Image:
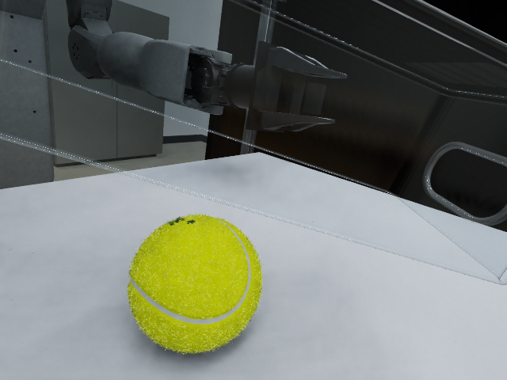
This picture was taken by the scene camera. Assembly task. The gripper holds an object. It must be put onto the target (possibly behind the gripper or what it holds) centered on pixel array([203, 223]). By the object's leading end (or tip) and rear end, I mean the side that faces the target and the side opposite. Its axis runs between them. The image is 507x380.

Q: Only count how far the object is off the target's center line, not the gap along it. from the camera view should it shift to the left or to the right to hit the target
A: to the left
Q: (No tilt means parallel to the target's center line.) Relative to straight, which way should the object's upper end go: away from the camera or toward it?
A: Its upper end should go away from the camera.
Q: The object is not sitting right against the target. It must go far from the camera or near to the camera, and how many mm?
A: Near to the camera, by 9.0 mm.
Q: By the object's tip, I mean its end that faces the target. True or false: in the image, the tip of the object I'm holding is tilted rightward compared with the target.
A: False
